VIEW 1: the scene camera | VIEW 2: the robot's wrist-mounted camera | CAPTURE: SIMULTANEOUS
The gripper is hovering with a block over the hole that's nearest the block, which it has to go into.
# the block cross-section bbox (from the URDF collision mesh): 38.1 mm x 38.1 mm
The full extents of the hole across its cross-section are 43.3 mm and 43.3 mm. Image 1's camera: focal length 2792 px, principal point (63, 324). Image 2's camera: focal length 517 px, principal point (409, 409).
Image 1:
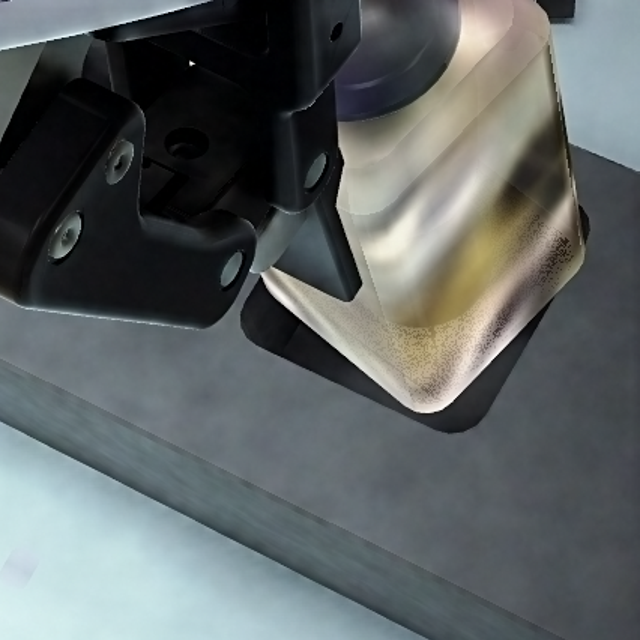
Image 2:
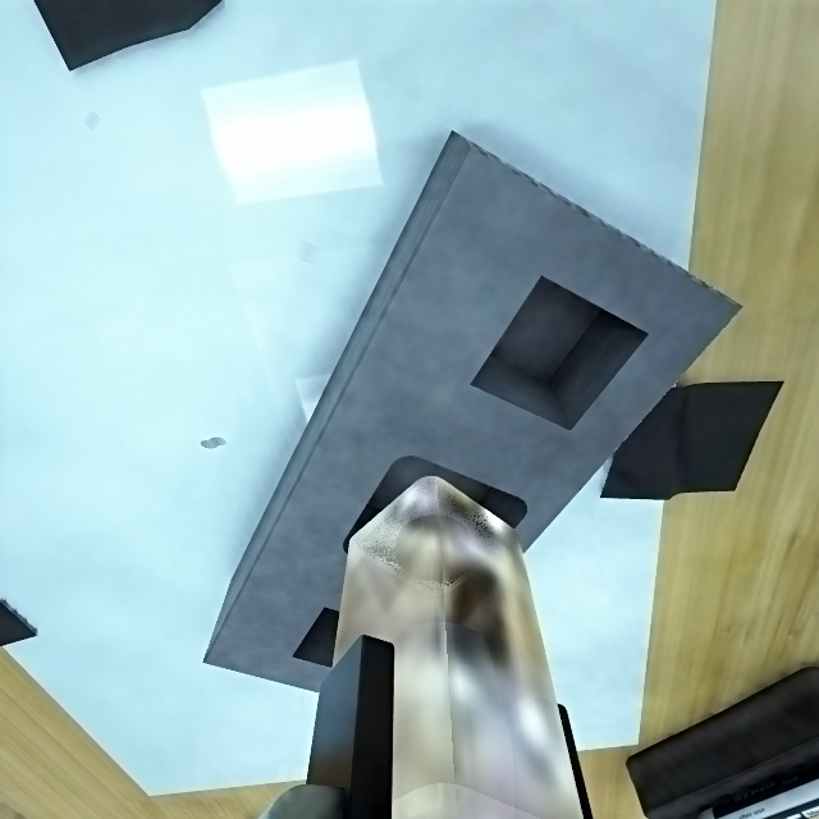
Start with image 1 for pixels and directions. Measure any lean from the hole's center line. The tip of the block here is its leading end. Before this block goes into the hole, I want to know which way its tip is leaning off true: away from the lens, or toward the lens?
Away from the lens
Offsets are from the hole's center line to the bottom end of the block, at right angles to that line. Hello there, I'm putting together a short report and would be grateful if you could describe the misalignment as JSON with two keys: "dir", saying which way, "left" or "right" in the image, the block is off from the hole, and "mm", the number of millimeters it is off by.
{"dir": "right", "mm": 1.8}
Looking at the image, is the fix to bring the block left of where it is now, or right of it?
The fix is to bring it left.
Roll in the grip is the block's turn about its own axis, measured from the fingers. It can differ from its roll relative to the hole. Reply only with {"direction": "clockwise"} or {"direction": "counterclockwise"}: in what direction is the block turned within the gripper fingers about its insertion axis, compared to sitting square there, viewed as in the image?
{"direction": "clockwise"}
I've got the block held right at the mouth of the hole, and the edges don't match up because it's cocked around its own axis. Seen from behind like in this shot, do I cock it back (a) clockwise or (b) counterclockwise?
b
